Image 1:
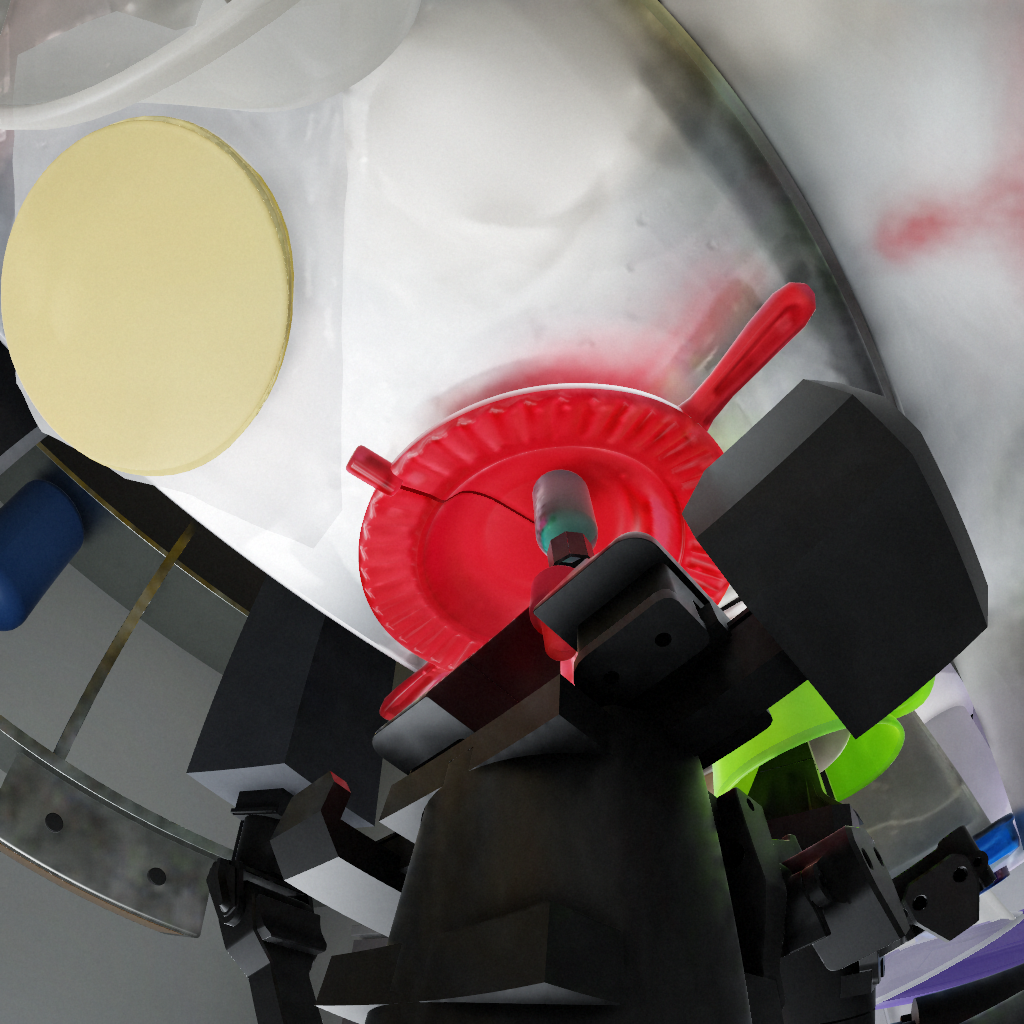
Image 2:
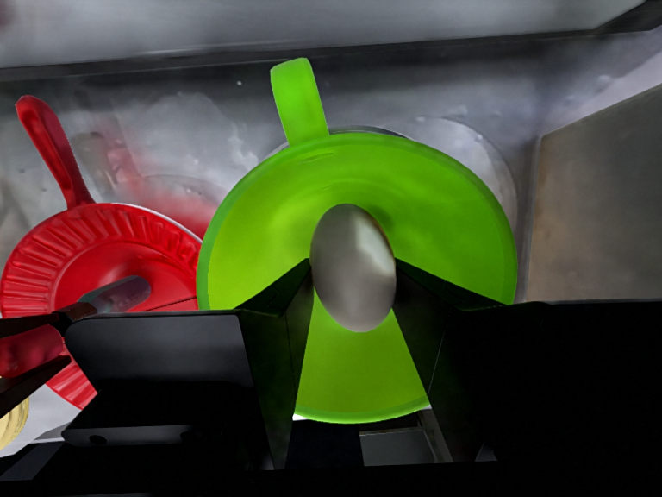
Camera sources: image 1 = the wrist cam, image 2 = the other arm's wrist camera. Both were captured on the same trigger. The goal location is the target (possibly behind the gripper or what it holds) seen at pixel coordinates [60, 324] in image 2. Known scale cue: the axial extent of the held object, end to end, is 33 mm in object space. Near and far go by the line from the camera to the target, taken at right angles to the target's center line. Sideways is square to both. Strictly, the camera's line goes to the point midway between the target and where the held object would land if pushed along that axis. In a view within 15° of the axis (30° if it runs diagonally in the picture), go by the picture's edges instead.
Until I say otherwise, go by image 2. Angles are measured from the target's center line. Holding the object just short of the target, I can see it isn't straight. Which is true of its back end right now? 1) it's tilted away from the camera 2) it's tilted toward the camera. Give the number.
1

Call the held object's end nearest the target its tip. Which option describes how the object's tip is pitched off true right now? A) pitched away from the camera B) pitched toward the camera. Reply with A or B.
B

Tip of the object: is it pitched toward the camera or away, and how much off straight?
Toward, 9.8°

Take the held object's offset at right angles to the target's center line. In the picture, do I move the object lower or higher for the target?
Move it higher in the picture.

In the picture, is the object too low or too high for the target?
It's too low in the picture.

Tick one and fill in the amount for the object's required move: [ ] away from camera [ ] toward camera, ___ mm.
Toward camera, 2.9 mm

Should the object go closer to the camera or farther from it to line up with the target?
Closer

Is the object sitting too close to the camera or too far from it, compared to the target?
Too far

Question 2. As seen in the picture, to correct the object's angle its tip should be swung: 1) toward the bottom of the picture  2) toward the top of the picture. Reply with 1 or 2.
2

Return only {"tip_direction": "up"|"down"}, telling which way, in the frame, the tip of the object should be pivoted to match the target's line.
{"tip_direction": "up"}
